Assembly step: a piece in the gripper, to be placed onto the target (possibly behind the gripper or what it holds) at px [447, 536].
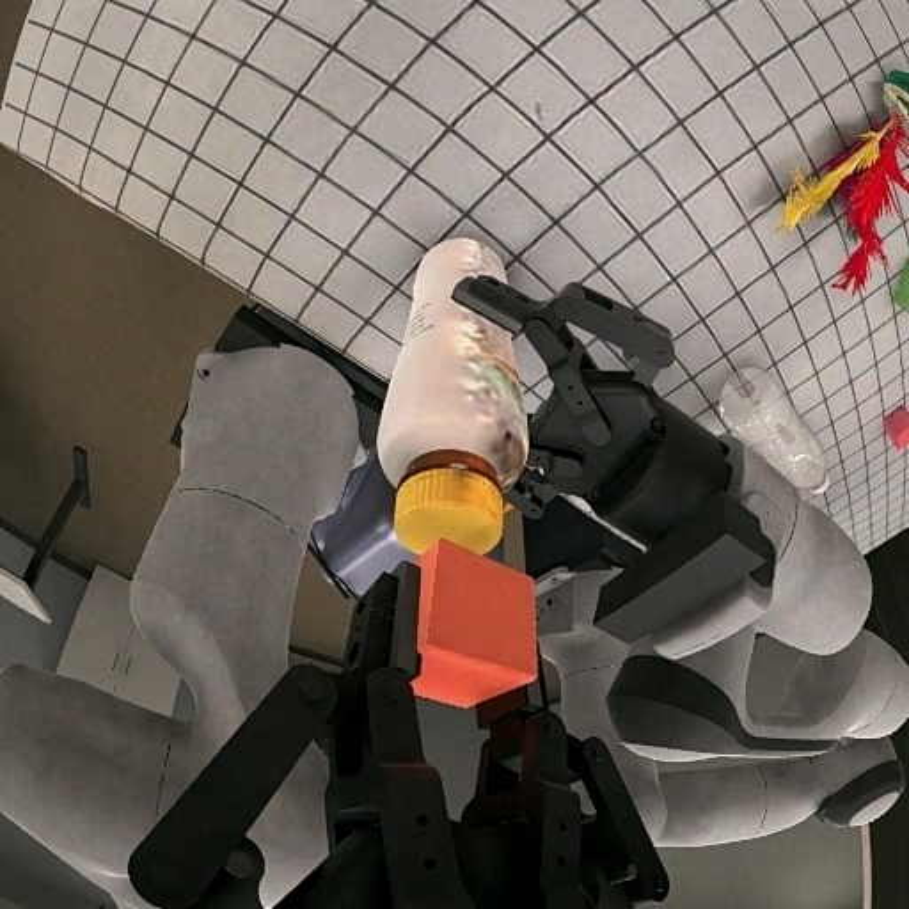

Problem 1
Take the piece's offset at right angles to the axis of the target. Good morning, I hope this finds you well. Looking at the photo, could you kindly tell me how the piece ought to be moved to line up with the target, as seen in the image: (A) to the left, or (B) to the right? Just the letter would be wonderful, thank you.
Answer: A
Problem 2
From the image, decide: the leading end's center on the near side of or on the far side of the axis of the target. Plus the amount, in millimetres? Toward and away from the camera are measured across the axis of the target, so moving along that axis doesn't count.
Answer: near side, 2 mm
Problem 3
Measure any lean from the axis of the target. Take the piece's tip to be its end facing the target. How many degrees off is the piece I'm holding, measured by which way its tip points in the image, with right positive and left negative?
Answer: 2°
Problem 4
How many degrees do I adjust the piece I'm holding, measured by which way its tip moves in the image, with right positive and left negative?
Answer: -2°
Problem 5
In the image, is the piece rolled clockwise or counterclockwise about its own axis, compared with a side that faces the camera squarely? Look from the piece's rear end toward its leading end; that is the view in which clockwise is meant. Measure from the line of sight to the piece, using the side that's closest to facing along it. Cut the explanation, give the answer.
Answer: clockwise
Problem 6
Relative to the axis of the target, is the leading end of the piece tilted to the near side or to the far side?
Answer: far side
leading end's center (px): (458, 583)
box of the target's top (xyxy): [394, 505, 501, 561]
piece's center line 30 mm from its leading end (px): (451, 667)
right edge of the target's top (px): (501, 538)
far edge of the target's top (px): (446, 562)
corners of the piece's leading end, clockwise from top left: (386, 586), (440, 534), (535, 576), (471, 619)
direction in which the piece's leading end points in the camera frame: [0.07, -0.64, 0.77]
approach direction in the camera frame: [0.04, -0.73, 0.68]
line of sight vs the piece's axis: 56°
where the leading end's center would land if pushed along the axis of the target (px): (460, 534)
